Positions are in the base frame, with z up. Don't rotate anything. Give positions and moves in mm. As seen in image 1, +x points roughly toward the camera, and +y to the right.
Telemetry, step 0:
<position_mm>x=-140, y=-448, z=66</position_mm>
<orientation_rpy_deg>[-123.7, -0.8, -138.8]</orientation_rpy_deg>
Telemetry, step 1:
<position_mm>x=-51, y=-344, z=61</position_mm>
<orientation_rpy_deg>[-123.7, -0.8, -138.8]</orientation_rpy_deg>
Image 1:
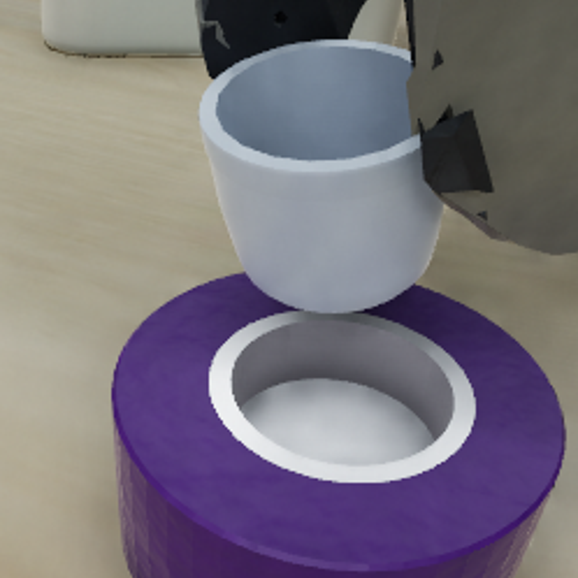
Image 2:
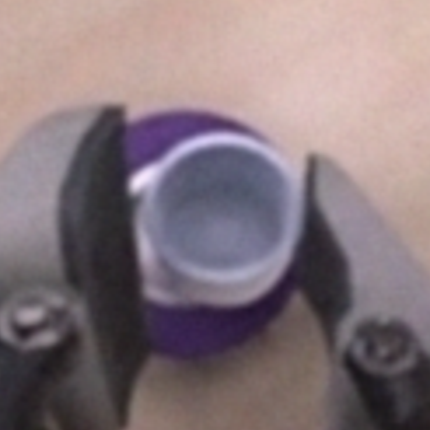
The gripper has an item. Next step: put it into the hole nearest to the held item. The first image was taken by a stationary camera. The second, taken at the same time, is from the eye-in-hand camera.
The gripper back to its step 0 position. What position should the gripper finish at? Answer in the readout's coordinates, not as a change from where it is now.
x=-140, y=-448, z=66
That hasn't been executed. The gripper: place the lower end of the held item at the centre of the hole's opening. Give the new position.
x=-40, y=-342, z=47
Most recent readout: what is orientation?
[-123.7, -0.8, -138.8]
